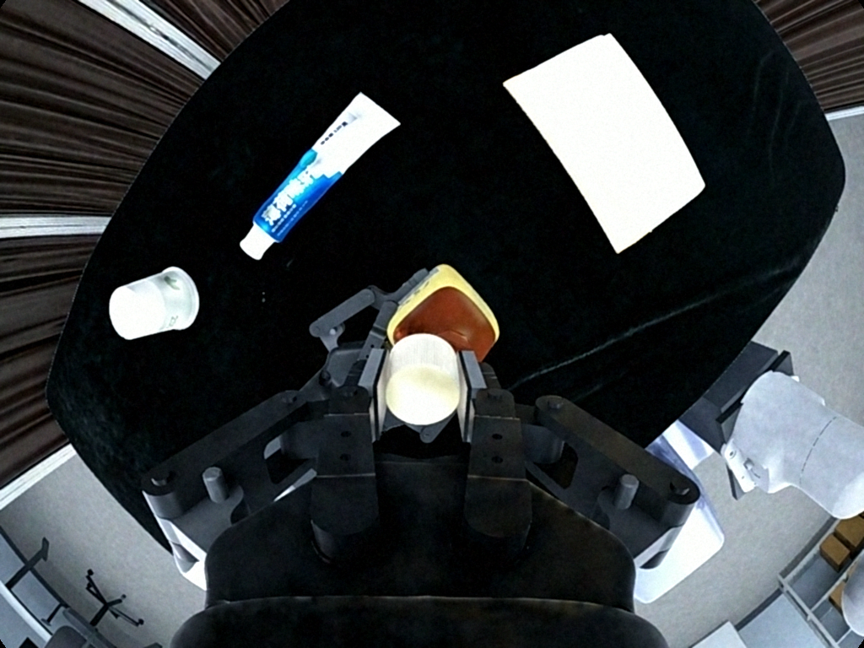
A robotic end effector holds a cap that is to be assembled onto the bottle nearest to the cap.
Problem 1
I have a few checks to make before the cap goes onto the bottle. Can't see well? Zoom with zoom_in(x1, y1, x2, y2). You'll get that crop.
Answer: zoom_in(300, 270, 500, 470)
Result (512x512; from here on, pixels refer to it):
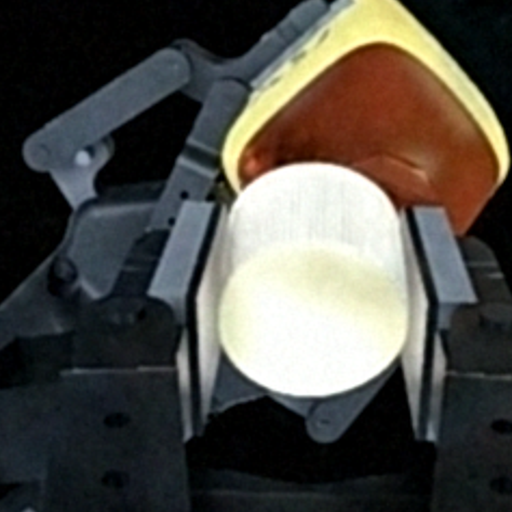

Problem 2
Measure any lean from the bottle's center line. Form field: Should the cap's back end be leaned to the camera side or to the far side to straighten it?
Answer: The back end should be leaned 13° to the camera side.

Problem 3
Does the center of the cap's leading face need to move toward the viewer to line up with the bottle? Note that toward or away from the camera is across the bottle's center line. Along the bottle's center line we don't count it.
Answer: No

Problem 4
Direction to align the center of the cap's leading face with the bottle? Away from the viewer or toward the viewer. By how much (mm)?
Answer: Away, 3.5 mm

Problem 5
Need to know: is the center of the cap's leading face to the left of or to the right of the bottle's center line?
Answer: Left

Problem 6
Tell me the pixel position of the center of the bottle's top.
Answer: (384, 248)

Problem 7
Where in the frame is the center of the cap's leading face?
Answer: (315, 239)

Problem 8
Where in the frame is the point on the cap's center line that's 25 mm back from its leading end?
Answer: (313, 325)

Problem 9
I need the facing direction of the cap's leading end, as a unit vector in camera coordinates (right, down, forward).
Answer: [-0.01, -0.43, 0.90]

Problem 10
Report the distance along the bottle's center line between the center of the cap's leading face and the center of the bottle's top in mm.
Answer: 4.5 mm

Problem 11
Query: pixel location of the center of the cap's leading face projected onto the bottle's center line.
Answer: (385, 256)

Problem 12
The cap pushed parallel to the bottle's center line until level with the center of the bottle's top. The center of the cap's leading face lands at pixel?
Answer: (315, 231)

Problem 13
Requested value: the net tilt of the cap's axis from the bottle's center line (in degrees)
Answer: 13 degrees
